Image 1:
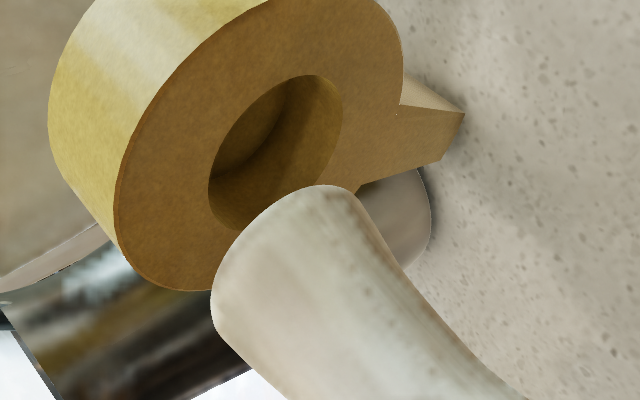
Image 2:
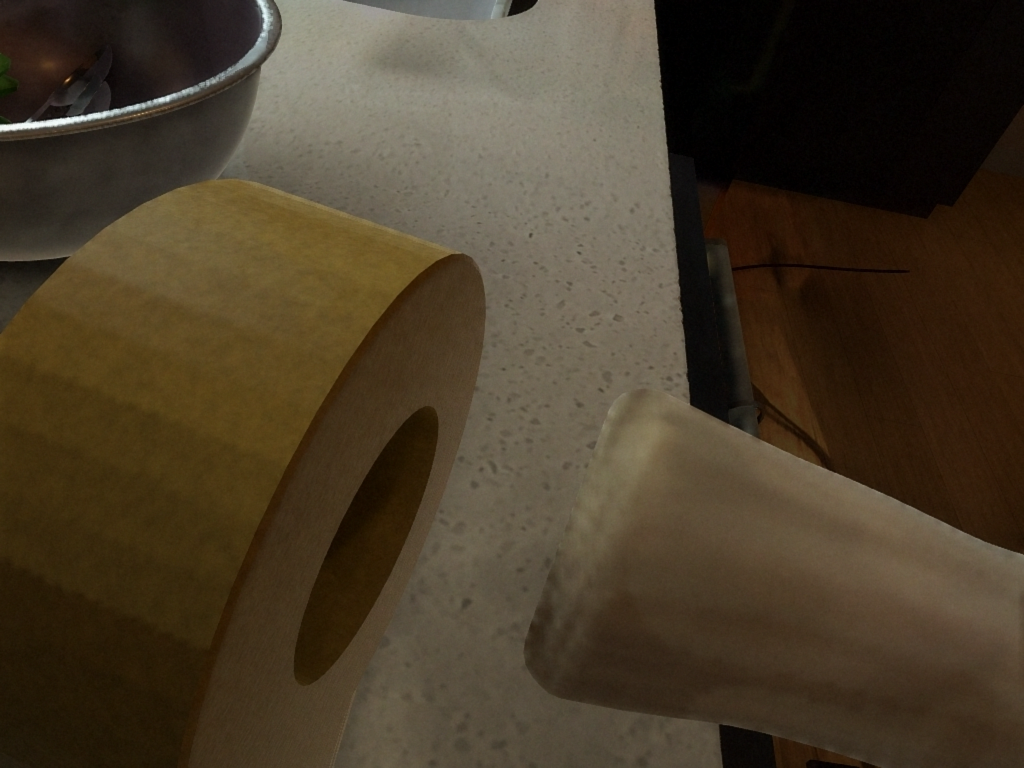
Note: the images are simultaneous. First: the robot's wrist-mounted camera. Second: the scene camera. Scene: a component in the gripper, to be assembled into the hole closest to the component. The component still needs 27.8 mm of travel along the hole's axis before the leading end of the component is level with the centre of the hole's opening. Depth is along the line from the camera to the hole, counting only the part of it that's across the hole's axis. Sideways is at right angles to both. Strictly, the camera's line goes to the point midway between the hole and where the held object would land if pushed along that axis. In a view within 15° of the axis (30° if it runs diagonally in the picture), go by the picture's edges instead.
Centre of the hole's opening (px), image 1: (278, 157)
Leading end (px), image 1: (276, 255)
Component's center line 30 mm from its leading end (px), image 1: (361, 343)
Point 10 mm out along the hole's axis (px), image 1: (301, 178)
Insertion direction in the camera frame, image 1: [-0.64, -0.58, 0.50]
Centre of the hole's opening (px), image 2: (377, 538)
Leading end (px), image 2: (566, 520)
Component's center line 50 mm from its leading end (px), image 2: (926, 661)
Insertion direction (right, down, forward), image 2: [-0.93, -0.34, 0.12]
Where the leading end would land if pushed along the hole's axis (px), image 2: (385, 450)
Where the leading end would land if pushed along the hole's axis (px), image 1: (211, 187)

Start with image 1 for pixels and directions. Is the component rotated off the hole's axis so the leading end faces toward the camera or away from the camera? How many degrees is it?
0°

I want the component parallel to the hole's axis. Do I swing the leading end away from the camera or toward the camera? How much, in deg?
0°

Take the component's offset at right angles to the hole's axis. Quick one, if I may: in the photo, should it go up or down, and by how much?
Up, 18.2 mm

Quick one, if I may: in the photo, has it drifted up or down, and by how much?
Down, 18.2 mm

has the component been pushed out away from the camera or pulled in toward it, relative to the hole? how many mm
pulled in toward the camera, 11.9 mm

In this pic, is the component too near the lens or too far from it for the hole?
Too near
